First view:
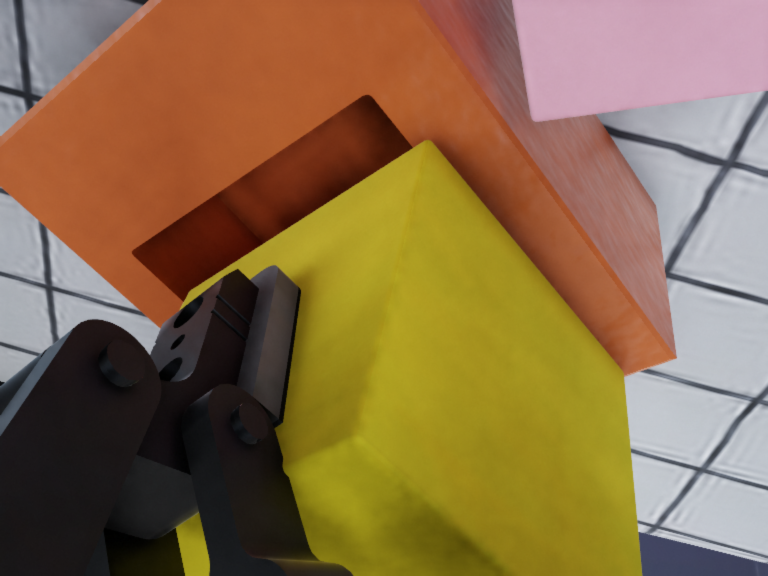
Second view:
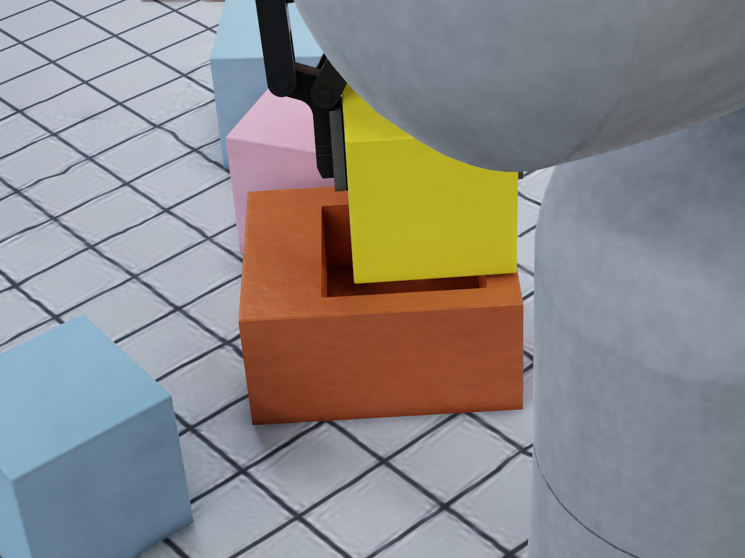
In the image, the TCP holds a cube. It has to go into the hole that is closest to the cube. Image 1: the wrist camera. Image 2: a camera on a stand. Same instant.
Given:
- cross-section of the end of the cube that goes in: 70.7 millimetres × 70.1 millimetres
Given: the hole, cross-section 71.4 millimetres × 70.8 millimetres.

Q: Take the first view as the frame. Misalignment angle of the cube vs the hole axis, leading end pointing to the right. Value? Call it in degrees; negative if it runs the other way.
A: -1
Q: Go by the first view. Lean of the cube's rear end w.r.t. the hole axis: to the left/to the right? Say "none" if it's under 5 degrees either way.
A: none
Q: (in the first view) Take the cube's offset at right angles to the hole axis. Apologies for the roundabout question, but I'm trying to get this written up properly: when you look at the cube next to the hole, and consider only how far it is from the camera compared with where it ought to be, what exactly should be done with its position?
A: Move it closer to the camera
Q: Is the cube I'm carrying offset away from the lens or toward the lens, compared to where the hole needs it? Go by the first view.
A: It's offset away from the lens.
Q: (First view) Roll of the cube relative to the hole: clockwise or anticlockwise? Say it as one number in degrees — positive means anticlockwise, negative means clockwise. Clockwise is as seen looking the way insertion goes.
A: 1
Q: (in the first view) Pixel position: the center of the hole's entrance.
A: [347, 298]
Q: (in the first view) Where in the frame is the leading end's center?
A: [402, 330]
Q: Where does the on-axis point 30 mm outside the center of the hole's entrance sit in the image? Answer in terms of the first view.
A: [313, 398]
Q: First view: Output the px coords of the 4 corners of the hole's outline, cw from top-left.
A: [129, 252], [368, 92], [572, 346], [332, 439]
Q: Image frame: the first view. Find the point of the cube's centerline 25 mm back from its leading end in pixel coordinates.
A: [384, 414]
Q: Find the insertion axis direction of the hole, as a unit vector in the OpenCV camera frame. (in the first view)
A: [0.18, -0.64, 0.75]
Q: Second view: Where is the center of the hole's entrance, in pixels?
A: [401, 245]
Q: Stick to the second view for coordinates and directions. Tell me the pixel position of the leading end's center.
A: [429, 234]
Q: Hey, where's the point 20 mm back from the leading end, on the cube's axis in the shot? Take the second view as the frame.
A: [428, 196]
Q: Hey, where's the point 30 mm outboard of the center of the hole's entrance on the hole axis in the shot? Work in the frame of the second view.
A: [397, 189]
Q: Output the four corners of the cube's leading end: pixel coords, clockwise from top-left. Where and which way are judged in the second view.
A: [348, 197], [498, 187], [517, 274], [354, 285]
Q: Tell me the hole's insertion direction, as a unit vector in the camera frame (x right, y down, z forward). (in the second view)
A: [0.06, 0.80, 0.59]
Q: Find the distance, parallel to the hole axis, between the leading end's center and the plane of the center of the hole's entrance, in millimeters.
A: 1.0 mm
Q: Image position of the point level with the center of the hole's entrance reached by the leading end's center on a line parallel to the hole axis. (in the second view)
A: [429, 235]
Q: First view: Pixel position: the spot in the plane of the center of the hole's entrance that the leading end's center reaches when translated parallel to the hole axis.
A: [403, 327]
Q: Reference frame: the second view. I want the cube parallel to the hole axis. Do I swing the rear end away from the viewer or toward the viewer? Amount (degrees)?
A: 1 degree toward
